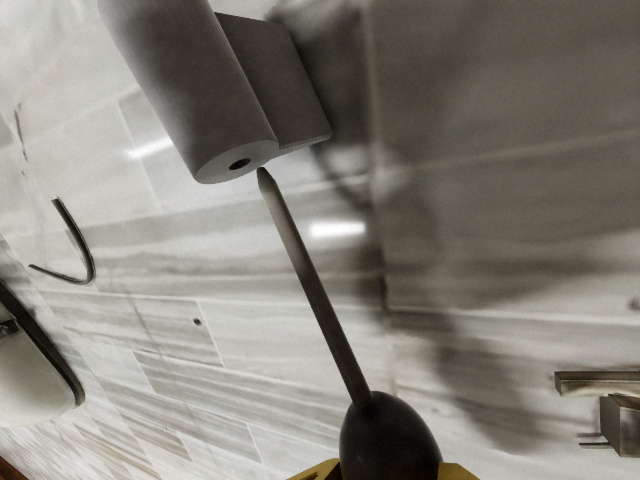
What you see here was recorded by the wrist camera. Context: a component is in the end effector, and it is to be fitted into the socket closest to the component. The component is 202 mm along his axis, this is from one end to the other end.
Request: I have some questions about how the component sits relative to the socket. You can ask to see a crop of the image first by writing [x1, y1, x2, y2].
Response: [200, 150, 300, 250]
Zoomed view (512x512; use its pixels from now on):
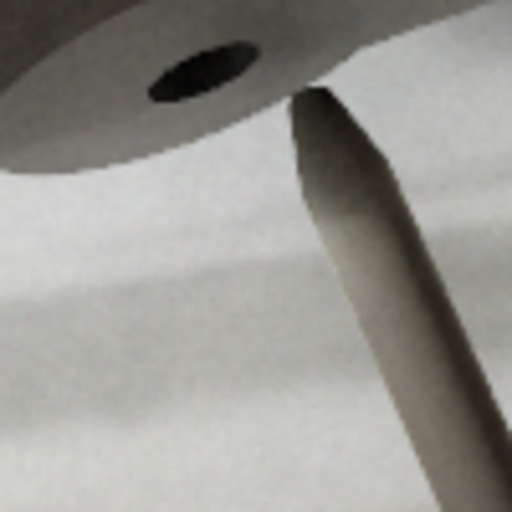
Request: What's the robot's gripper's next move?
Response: Swing the component's rear end 4° right and 15° farther from the camera, pivoting on its leading end. Move the component 5 mm left and 5 mm closer to the camera. Then push it straight in.
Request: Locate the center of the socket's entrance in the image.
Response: (205, 73)
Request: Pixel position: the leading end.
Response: (310, 99)
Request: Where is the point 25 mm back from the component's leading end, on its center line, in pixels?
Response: (457, 434)
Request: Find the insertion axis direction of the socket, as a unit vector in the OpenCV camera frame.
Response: [-0.44, -0.88, -0.17]
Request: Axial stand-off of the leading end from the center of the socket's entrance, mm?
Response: 3 mm
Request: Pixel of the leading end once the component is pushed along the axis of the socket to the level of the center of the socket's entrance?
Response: (289, 59)
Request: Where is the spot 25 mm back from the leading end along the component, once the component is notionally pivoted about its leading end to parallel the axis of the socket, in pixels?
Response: (482, 428)
